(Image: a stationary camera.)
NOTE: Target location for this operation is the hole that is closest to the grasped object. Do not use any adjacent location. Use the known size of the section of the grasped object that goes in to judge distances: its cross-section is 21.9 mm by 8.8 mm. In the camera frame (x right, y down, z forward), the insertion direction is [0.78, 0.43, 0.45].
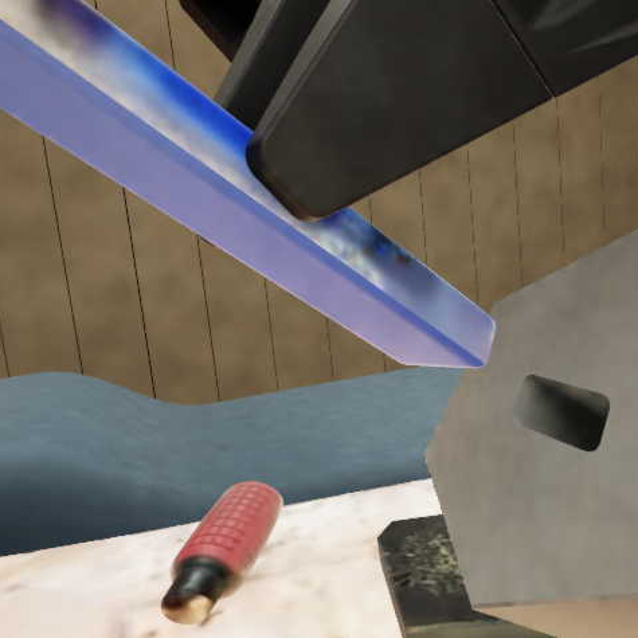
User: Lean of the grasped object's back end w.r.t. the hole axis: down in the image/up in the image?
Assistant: up
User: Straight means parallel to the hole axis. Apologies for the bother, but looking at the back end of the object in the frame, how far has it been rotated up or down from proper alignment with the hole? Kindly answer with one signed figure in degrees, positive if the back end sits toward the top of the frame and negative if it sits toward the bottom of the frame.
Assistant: +4°
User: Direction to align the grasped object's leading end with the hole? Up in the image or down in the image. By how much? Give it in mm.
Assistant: down, 1 mm
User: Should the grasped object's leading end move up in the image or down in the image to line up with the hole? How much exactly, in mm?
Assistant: down, 1 mm
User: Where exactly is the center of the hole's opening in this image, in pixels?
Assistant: (557,410)
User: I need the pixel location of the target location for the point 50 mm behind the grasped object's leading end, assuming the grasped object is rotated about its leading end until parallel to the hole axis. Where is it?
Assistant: (155,179)
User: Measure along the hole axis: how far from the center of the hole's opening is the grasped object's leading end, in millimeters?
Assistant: 23 mm
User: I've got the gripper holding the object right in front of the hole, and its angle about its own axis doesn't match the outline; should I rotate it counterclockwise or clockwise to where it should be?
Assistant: Rotate it 11° clockwise.
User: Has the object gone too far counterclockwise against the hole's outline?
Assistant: Yes
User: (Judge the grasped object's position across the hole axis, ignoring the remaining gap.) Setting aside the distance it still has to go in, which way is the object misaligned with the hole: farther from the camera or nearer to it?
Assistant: Farther
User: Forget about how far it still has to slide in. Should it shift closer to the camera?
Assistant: Yes
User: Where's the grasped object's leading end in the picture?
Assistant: (450,345)
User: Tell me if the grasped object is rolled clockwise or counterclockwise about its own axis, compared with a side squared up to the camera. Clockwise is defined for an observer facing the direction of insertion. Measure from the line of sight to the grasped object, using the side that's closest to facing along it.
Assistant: counterclockwise
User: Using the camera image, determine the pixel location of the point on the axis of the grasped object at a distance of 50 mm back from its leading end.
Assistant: (175,153)
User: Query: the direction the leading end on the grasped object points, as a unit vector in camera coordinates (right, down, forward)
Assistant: [0.71, 0.48, 0.52]
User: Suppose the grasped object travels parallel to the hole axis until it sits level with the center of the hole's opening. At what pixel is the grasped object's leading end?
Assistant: (547,400)
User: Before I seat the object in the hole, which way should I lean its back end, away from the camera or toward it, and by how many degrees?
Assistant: Away from the camera, by 5 degrees.
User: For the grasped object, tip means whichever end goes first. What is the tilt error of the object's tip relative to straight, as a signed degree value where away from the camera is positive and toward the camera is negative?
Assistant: +5°
